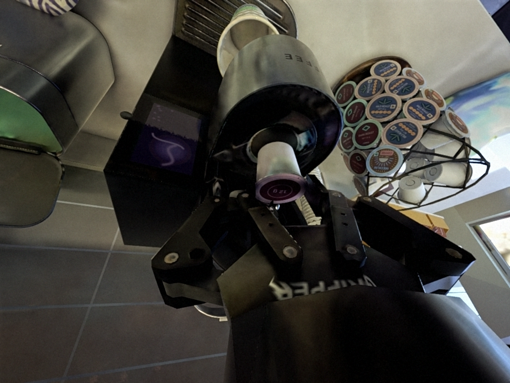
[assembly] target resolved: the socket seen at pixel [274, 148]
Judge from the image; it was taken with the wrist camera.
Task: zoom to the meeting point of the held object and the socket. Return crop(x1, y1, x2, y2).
crop(210, 90, 330, 210)
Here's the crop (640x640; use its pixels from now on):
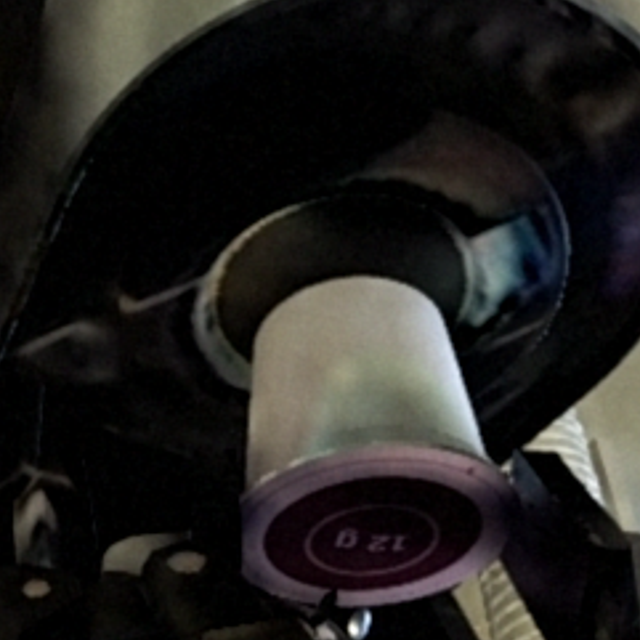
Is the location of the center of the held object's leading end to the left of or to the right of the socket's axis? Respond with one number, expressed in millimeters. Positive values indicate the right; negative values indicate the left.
0.4
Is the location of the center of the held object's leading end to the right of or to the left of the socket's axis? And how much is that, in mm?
0.4 mm right
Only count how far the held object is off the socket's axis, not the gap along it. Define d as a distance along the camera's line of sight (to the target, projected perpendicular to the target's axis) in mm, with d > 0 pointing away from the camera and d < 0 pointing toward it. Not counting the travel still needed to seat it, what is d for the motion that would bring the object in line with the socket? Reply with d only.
-5.8
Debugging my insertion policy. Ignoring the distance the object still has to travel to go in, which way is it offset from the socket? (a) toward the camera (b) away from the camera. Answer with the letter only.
b
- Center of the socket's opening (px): (341, 313)
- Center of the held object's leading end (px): (348, 345)
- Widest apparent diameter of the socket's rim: 289 px
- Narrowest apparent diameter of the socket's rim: 205 px
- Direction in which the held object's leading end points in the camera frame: [-0.03, -0.85, 0.52]
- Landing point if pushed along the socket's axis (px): (346, 334)
